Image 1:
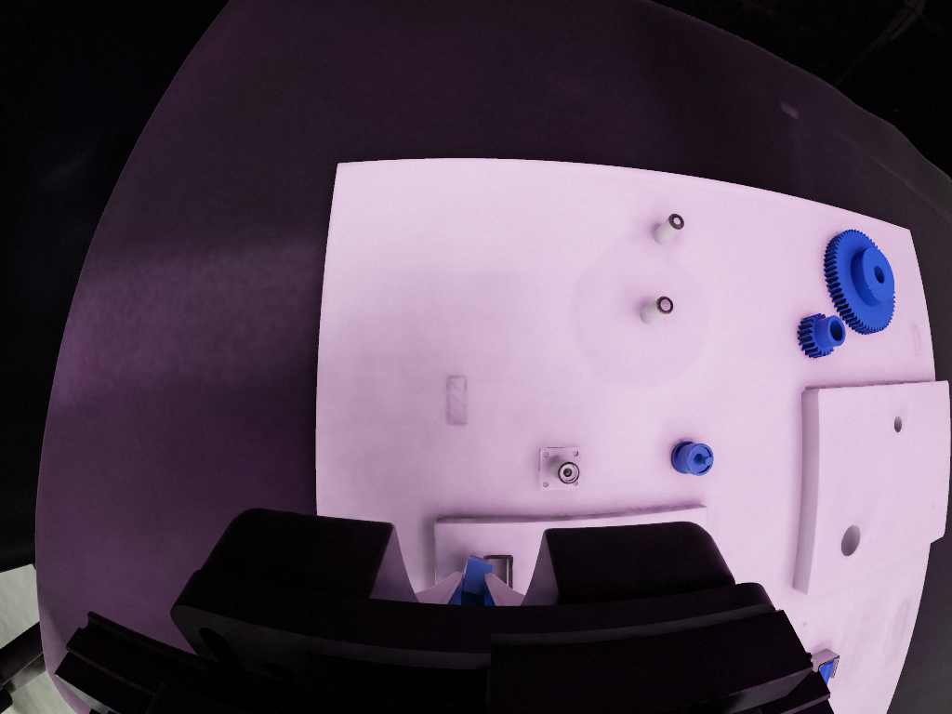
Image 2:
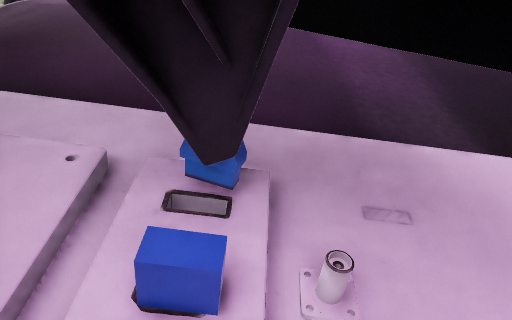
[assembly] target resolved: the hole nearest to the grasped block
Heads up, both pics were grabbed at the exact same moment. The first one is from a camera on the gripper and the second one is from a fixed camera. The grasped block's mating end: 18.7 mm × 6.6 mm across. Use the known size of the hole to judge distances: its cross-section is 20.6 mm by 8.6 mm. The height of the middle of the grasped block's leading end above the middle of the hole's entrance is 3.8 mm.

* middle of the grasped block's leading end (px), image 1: [472, 578]
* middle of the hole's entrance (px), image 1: [498, 582]
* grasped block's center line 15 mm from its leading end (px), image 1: [471, 593]
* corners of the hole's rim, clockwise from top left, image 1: [487, 558], [509, 558], [508, 604], [487, 605]
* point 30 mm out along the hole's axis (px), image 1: [504, 613]
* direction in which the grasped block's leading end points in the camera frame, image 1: [0.00, 0.14, 0.99]
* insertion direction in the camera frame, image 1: [-0.02, 0.14, 0.99]
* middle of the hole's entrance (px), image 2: [197, 203]
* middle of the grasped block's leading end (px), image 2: [212, 178]
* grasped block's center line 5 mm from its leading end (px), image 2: [212, 166]
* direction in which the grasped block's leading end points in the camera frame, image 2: [-0.11, 0.83, 0.55]
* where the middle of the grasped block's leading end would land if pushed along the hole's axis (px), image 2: [211, 186]
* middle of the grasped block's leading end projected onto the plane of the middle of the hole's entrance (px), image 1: [472, 575]

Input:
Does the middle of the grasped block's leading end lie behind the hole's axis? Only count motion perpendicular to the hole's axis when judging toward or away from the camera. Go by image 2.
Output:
yes

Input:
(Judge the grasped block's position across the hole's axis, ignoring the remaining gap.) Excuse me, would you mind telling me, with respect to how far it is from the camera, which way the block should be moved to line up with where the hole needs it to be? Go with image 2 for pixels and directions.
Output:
Nearer the camera

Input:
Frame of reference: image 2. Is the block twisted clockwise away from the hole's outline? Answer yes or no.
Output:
Yes

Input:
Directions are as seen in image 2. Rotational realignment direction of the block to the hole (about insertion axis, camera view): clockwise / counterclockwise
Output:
counterclockwise

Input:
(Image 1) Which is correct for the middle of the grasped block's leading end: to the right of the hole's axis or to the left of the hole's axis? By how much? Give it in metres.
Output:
0.0097 m left

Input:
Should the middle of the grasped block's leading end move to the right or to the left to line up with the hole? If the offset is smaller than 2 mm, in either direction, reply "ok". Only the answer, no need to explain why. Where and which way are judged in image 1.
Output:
right

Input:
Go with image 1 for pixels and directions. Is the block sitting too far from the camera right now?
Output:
No
